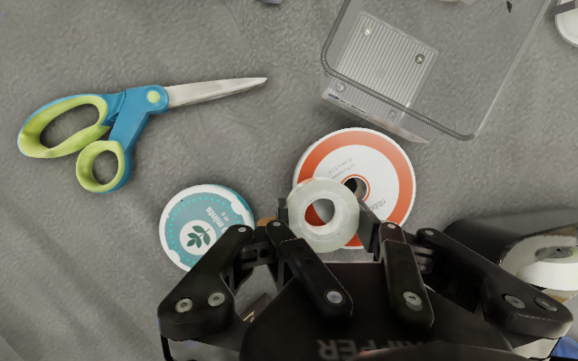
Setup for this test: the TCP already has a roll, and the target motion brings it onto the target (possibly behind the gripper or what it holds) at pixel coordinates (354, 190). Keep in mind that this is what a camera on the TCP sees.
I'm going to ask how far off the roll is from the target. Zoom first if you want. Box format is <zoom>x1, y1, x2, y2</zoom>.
<zoom>120, 11, 470, 361</zoom>
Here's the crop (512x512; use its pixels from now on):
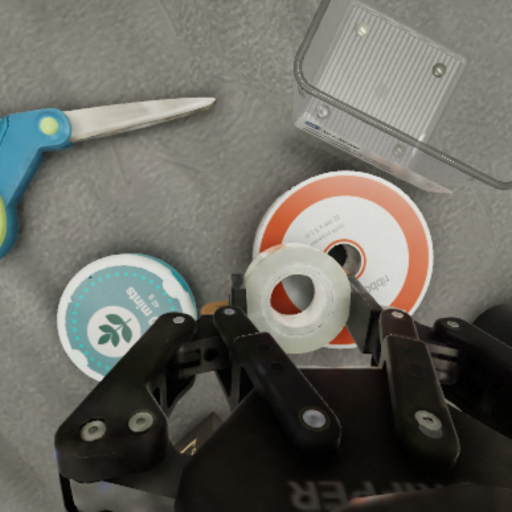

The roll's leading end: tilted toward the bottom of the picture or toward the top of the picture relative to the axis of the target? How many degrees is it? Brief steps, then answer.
Leading end at (293, 290)
10 mm back along its center line: (297, 294)
If it were straight, that would be at (296, 294)
The difference has a component of 0.3 px toward the bottom of the picture
At about 1.93 px/mm, that's 0.3 / 1.93 = 0.2 mm
Its tail end leans asin(0.2 / 10) = 1° that way, so its leading end points toward the top of the picture
Final answer: 1 degree up

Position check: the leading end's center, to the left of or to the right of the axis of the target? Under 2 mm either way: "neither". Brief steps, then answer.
Leading end at (293, 290), target at (343, 262)
Gap along the axis ≈ 4.9 mm
Pushed straight on, it lands at (292, 288)
Its miss has a component of 51.3 px to the left
Scale that way ≈ 1.79 px/mm
Offset = 51.3 / 1.79 = 28.7 mm
Final answer: left

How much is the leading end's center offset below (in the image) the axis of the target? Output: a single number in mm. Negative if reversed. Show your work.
Leading end at (293, 290), target at (343, 262)
Gap along the axis ≈ 4.9 mm
Pushed straight on, it lands at (292, 288)
Its miss has a component of 25.7 px toward the bottom of the picture
Scale that way ≈ 1.78 px/mm
Offset = 25.7 / 1.78 = 14.4 mm
Final answer: 14.4
